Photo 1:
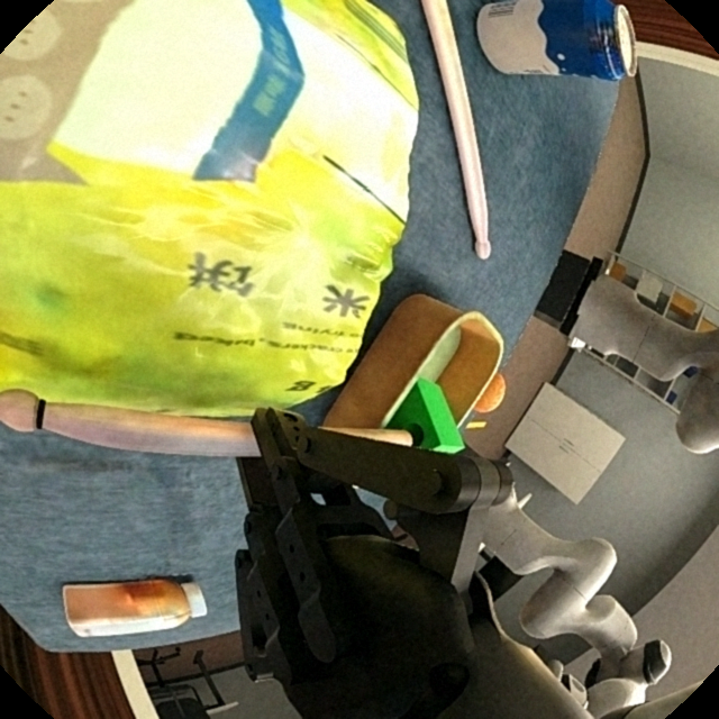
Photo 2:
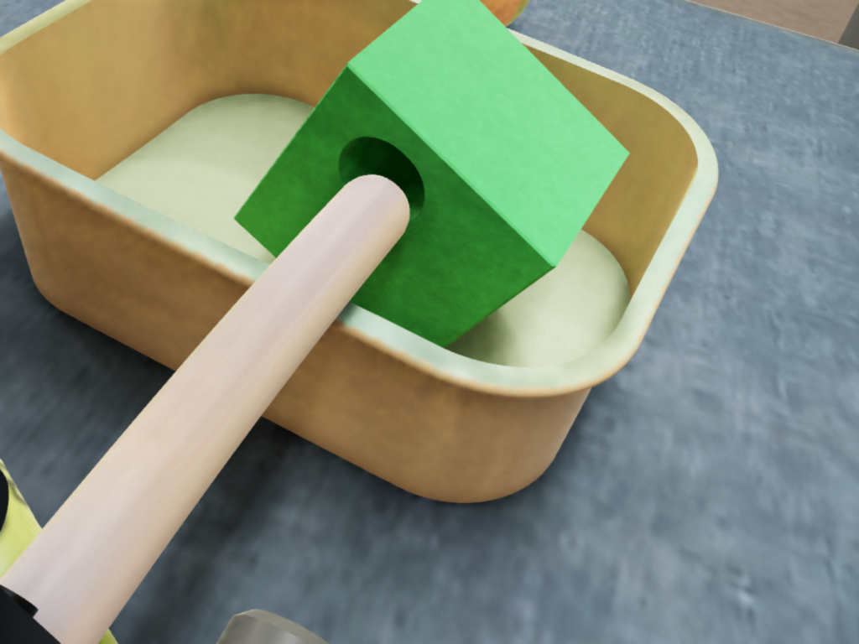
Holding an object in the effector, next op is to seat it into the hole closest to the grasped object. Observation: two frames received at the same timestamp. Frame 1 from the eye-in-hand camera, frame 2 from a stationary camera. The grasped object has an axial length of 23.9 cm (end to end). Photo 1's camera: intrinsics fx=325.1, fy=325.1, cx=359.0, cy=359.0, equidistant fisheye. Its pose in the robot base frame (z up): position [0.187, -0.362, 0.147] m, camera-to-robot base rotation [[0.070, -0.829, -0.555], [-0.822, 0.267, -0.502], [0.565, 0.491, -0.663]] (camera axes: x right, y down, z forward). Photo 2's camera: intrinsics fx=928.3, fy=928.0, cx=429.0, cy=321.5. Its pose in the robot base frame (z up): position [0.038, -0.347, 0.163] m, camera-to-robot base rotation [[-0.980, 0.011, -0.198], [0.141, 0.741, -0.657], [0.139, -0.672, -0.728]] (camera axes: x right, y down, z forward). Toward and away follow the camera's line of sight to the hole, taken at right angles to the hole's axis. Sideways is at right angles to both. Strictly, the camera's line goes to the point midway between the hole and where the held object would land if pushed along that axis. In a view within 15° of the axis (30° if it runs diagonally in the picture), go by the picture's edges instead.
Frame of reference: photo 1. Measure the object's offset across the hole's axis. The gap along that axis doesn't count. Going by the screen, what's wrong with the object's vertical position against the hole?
It's low

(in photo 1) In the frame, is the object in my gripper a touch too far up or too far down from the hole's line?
down

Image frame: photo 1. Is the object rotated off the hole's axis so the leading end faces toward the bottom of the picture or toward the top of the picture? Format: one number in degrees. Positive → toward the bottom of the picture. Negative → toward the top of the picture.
-5

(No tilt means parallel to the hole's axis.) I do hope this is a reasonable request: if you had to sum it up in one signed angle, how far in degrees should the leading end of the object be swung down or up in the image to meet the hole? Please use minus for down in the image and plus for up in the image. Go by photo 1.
-5°

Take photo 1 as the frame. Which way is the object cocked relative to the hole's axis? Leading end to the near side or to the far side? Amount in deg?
0°

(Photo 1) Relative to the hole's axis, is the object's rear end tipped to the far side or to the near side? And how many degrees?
0°

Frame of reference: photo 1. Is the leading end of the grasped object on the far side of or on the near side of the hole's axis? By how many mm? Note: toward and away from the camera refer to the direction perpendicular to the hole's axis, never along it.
far side, 1.1 mm

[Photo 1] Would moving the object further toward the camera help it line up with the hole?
Yes
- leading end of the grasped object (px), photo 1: (405, 440)
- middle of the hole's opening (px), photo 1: (411, 436)
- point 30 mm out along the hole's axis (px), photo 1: (389, 433)
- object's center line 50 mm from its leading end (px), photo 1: (363, 441)
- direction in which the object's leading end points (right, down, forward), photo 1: [0.64, 0.19, 0.74]
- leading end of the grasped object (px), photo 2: (383, 198)
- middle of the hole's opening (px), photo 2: (380, 181)
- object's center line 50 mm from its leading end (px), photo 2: (258, 354)
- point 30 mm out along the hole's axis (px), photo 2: (303, 261)
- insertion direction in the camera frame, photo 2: [0.46, -0.61, 0.65]
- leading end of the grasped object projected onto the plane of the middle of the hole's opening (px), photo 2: (397, 184)
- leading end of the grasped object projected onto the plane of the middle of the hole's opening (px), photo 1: (409, 441)

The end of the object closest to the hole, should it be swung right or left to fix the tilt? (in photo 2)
It should be swung right.
